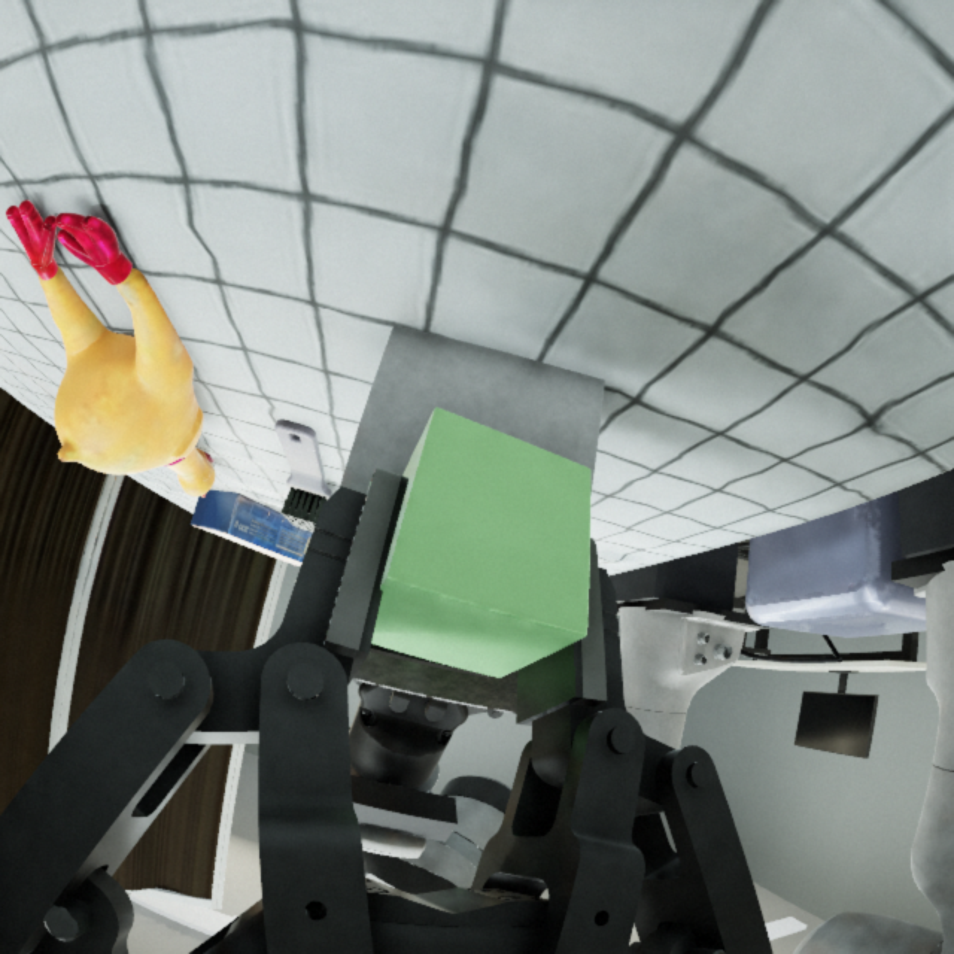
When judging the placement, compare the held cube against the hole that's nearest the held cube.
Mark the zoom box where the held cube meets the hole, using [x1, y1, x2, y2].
[260, 440, 610, 790]
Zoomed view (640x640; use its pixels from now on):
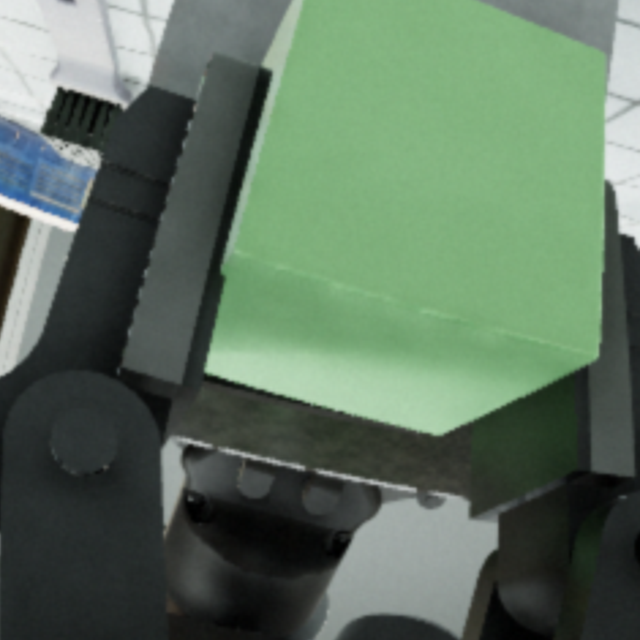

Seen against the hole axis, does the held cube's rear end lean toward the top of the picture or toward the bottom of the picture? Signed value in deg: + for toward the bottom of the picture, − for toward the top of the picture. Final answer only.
-17

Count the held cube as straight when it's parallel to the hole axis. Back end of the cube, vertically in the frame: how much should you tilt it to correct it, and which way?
17°, down

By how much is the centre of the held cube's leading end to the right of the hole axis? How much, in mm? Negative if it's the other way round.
-0.2

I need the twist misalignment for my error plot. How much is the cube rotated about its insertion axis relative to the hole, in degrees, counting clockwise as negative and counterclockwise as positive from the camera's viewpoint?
-2°

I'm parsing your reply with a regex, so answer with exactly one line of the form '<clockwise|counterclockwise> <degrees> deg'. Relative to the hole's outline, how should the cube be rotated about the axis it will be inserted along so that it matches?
counterclockwise 2 deg

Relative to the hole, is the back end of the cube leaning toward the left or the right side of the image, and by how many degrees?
Toward the right side, 15 degrees

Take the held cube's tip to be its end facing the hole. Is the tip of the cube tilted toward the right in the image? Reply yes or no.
no

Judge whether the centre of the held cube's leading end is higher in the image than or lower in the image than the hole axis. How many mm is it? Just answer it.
0.2 mm higher

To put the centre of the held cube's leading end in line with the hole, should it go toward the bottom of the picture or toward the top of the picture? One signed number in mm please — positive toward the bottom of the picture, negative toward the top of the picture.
0.2

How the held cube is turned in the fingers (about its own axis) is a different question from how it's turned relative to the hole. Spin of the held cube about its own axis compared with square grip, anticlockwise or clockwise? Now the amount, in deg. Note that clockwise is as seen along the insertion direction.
2° clockwise

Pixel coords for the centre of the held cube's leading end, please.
[335, 268]

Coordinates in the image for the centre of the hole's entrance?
[328, 279]

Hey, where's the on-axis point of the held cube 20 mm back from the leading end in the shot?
[393, 203]

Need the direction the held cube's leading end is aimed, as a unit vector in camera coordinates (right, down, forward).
[-0.37, 0.54, 0.76]

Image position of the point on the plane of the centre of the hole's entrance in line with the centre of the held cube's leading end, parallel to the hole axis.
[326, 278]

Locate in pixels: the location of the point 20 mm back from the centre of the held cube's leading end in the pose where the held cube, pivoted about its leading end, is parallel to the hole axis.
[347, 253]
